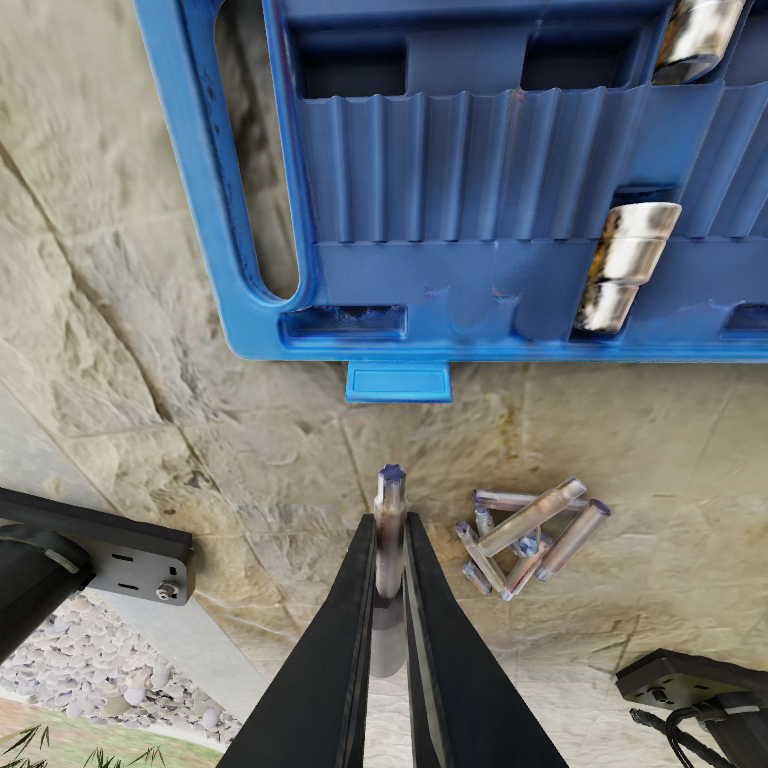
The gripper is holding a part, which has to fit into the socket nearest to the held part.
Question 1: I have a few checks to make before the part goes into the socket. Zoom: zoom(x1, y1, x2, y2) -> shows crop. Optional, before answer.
zoom(320, 490, 460, 630)
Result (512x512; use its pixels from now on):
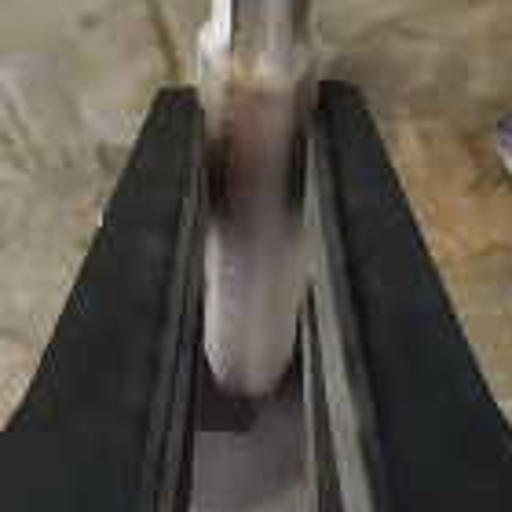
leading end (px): (247, 350)
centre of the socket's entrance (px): (223, 369)
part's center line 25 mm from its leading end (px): (252, 246)
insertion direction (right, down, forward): [0.01, 0.91, 0.42]
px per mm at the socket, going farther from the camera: 9.7
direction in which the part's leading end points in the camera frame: [-0.01, 0.86, 0.51]
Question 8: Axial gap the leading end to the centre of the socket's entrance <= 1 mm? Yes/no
yes
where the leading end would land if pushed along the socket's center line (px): (247, 354)
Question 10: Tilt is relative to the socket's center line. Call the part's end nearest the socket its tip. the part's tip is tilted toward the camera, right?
no
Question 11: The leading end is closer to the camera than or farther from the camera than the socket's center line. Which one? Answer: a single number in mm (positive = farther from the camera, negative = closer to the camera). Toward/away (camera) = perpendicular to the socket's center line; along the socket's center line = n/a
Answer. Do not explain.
1.6
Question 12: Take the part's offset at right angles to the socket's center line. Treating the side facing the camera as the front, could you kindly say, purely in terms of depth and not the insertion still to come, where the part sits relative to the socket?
Behind it
